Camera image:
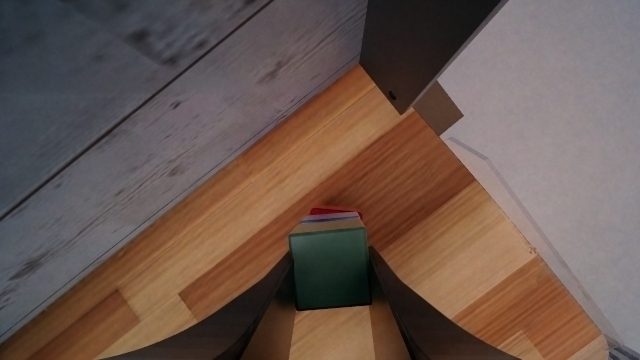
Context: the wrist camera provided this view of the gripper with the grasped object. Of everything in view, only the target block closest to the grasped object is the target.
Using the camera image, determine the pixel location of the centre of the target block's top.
(332, 249)
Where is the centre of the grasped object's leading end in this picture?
(332, 252)
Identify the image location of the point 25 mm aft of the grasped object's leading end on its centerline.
(330, 267)
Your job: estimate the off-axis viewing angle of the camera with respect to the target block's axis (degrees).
11.0 degrees
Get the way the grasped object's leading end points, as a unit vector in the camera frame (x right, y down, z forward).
[0.05, 0.00, 1.00]
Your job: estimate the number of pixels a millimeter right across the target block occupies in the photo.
2.1
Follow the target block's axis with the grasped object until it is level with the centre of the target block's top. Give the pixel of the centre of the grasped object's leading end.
(332, 249)
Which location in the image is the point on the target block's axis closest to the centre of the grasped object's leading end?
(331, 252)
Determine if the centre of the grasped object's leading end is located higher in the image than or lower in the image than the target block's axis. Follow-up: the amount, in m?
Lower, 0.0001 m
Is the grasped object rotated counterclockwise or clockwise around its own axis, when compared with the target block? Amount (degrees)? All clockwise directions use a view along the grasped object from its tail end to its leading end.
Counterclockwise, 1.2 degrees
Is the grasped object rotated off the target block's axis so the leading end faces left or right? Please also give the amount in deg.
Left, 0.6 degrees
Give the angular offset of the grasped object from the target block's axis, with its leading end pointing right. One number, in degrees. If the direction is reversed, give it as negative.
-0.6
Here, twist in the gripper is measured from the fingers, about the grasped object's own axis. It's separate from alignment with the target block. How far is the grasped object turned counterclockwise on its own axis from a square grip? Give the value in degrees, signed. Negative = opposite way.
6.1
